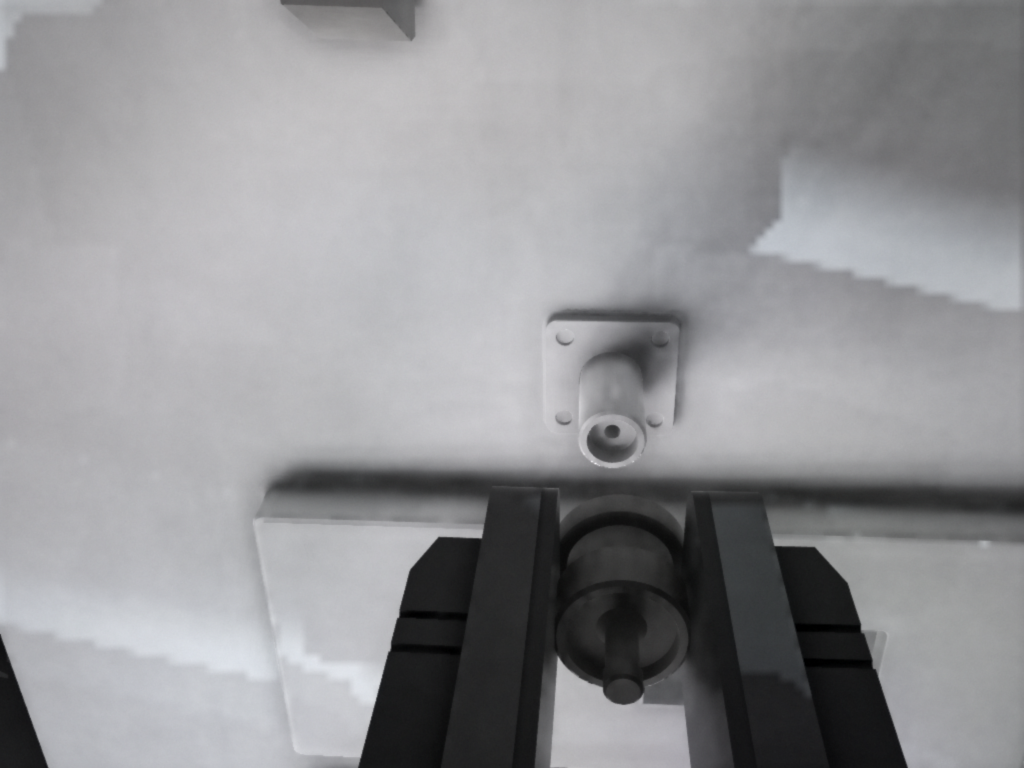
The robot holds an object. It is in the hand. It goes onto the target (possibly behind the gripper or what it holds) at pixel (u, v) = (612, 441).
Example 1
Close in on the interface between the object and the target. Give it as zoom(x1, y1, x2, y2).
zoom(360, 268, 860, 768)
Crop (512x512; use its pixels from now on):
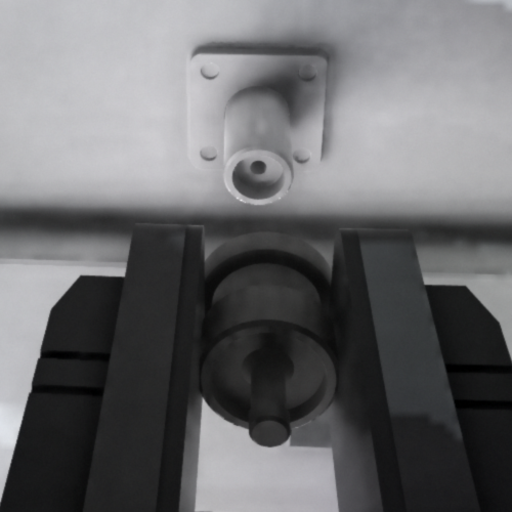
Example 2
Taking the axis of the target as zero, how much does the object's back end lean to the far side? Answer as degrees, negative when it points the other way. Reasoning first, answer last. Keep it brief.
If it were straight, the object would be seen about 39° from end-on
It's seen about 35° from end-on
Its back end leans 39 - 35 = 4° to the near side, so its leading end points to the far side
=> -4
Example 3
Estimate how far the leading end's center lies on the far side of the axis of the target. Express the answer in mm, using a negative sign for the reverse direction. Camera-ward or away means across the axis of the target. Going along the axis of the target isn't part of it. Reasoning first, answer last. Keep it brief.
Leading end at x=265, y=287, target at x=258, y=177
Gap along the axis ≈ 15.0 mm
Pushed straight on, it lands at x=263, y=207
Its miss has a component of 29.8 px to the far side
Scale that way ≈ 6.96 px/mm
Offset = 29.8 / 6.96 = 4.3 mm
=> 4.3
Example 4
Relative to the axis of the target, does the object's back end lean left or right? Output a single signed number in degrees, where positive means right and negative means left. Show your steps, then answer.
Leading end at x=265, y=287
20 mm back along its center line: x=269, y=417
If it were straight, that would be at x=269, y=427
The difference has a component of 0.3 px left
At about 11.06 px/mm, that's 0.3 / 11.06 = 0.0 mm
Its back end leans asin(0.0 / 20) = 0° that way
=> 0
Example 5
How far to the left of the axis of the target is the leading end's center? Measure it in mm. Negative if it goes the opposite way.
-0.5
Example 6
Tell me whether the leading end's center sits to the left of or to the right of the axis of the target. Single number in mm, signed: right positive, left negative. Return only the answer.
0.5
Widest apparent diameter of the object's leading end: 138 px
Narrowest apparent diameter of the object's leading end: 113 px
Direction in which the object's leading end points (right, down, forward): [0.08, -0.44, 0.89]
